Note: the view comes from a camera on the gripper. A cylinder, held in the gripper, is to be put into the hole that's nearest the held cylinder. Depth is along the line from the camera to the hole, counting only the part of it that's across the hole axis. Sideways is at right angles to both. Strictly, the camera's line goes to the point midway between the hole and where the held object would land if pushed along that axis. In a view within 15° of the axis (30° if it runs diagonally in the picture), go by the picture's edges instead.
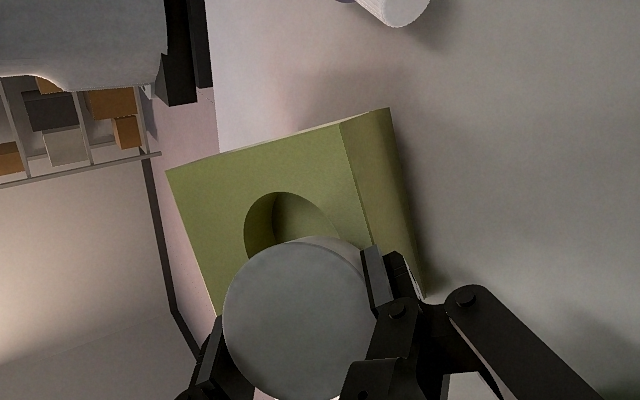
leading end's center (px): (320, 301)
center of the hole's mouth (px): (291, 250)
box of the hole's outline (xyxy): [243, 191, 345, 305]
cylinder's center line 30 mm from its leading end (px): (302, 318)
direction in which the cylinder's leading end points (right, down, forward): [0.21, 0.01, 0.98]
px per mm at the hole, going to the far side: 1.7
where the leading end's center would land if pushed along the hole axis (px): (335, 286)

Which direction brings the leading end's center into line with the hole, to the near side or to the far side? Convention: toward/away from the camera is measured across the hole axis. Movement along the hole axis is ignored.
far side

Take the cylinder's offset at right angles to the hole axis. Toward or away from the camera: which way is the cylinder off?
Toward the camera

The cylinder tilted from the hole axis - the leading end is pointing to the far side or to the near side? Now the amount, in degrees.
far side, 27.4 degrees

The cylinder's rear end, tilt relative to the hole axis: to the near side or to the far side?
near side

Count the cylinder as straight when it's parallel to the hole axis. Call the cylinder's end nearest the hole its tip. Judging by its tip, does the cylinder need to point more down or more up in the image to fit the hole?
up

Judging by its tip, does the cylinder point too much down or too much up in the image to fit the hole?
down
